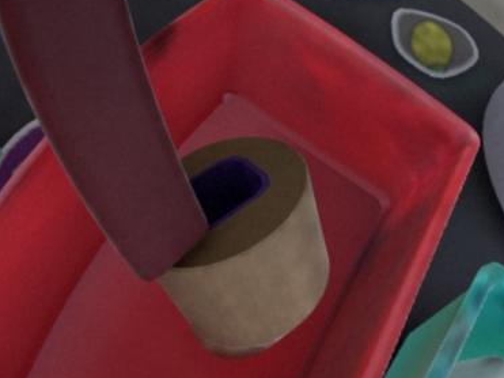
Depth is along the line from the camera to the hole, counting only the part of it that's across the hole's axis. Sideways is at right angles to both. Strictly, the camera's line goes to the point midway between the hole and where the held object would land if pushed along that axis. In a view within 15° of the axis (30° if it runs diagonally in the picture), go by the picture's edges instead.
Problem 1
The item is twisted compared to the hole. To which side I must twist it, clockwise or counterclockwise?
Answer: Clockwise

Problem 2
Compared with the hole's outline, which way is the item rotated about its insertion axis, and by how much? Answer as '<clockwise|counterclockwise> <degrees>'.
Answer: counterclockwise 8

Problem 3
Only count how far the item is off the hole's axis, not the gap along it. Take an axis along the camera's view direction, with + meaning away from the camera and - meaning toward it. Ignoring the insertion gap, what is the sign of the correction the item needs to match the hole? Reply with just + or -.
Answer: +

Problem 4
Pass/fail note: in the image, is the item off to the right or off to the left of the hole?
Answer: Off to the left
